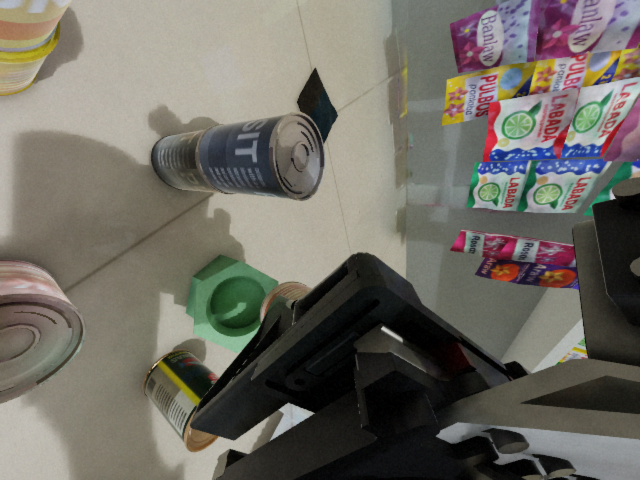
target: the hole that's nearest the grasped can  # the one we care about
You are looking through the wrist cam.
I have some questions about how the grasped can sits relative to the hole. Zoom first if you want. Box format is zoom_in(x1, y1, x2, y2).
zoom_in(150, 180, 360, 390)
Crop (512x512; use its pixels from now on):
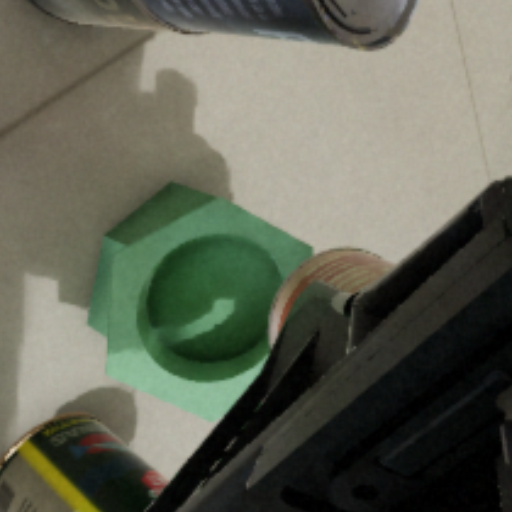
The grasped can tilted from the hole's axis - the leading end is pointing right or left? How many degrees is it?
left, 5°
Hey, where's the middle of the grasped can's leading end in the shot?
(341, 320)
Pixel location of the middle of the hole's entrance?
(216, 306)
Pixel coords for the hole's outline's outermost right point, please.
(289, 302)
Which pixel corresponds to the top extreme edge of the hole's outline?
(219, 234)
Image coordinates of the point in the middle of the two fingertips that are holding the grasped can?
(398, 319)
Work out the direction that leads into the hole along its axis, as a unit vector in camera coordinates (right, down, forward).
[-0.33, 0.11, 0.94]
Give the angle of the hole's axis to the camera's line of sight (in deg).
9°
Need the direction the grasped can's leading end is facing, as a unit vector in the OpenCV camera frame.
[-0.41, 0.05, 0.91]
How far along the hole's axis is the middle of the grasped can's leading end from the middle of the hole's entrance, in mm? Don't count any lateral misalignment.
Hard to tell when looking along the axis: roughly 27 to 52 mm. A look from the side would help.
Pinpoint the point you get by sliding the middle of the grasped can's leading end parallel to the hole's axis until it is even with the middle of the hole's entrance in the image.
(325, 304)
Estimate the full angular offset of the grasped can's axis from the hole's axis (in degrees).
6°
